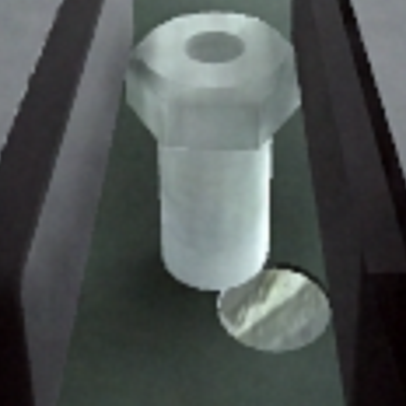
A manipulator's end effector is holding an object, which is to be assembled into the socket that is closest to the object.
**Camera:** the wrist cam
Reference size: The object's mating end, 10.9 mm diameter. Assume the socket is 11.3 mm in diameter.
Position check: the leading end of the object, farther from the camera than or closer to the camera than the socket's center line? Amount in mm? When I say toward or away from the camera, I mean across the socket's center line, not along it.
Farther, 4.9 mm
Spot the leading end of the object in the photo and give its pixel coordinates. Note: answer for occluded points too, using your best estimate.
(215, 254)
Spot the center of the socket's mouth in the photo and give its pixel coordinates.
(274, 304)
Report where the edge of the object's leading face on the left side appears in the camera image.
(162, 253)
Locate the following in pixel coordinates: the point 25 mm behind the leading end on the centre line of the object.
(214, 47)
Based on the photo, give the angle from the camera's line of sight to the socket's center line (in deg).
43 degrees
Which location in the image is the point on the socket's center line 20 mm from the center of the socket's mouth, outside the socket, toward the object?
(277, 140)
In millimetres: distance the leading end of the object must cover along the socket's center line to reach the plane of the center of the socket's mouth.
1.9 mm
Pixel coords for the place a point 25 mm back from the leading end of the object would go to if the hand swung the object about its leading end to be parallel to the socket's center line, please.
(211, 46)
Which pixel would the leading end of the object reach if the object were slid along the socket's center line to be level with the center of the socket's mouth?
(215, 267)
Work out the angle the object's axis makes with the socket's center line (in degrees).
1 degree
